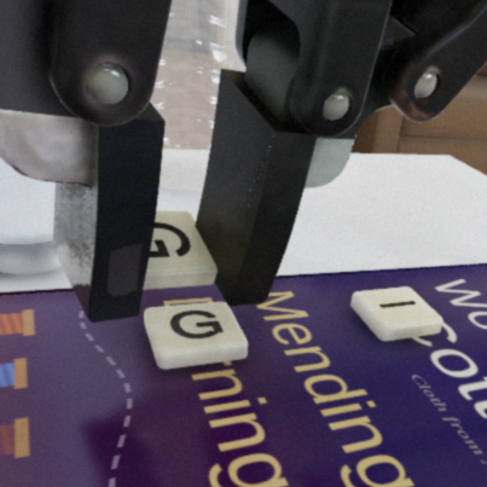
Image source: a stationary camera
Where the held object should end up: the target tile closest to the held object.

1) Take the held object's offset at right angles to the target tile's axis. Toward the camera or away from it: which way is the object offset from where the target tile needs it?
Away

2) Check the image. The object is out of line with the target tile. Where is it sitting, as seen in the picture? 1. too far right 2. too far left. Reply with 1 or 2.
2

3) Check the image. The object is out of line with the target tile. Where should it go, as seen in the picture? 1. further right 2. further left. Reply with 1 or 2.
1

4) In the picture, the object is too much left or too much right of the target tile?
Too much left

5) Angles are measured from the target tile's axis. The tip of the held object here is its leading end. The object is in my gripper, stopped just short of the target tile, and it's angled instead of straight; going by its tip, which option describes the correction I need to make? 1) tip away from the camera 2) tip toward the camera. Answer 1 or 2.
2

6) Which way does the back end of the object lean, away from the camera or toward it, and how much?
Toward the camera, 16 degrees.

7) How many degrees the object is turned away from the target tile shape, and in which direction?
8° counterclockwise

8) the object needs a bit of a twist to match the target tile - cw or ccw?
cw

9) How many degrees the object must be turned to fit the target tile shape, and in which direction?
8° clockwise

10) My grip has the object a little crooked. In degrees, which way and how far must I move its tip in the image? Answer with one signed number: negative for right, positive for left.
-10°

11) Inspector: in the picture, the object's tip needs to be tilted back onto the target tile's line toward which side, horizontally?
Right

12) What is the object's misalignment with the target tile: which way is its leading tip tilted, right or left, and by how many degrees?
Left, 10 degrees
